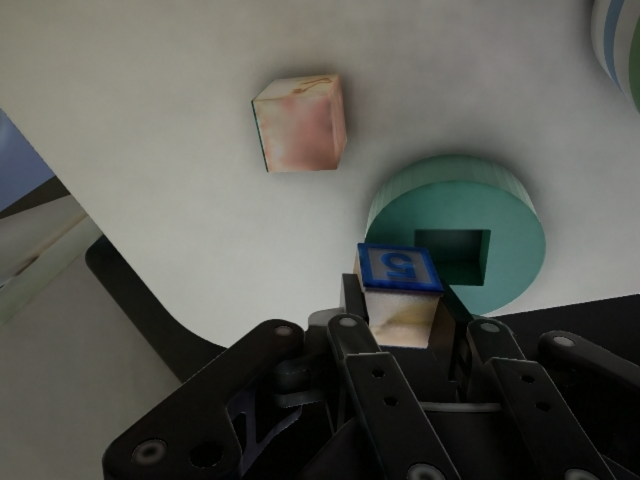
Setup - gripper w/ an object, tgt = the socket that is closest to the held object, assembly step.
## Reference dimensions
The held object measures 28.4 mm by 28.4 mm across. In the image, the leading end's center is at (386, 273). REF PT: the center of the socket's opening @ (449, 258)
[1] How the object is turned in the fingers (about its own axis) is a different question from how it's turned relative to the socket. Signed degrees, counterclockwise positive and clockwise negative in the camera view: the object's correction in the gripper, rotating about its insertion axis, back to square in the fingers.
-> 2.2°
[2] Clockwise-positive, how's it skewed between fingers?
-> +2.2°
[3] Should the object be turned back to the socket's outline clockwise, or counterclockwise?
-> counterclockwise
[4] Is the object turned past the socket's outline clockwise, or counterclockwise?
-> clockwise
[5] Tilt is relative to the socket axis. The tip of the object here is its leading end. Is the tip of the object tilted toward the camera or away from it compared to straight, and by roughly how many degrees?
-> Away from the camera, 3.3°
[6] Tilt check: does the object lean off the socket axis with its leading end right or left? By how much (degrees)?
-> 10.9 deg left
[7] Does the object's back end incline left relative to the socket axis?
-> No
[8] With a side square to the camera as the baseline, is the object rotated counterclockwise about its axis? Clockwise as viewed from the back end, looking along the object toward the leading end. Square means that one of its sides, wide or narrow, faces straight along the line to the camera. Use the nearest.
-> No
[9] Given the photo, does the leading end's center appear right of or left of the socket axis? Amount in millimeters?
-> 26 mm left
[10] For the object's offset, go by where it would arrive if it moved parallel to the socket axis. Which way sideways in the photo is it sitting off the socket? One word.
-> left
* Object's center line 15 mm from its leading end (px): (391, 295)
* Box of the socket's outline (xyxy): [413, 229, 491, 286]
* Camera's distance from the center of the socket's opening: 18.5 cm
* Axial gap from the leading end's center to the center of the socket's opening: 10 mm
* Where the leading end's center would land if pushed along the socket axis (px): (387, 258)
